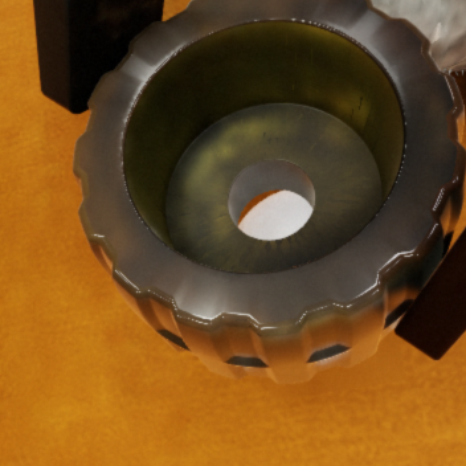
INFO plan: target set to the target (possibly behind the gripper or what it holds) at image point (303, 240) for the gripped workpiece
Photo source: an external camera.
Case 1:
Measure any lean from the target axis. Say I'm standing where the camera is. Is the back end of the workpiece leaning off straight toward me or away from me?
Away

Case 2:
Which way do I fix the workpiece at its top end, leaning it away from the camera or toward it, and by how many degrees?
Toward the camera, 2°

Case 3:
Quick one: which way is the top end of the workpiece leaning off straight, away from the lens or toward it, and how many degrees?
Away from the lens, 2°

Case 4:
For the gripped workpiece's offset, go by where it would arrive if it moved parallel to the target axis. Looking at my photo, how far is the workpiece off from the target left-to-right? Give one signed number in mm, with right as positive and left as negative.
-4.9 mm
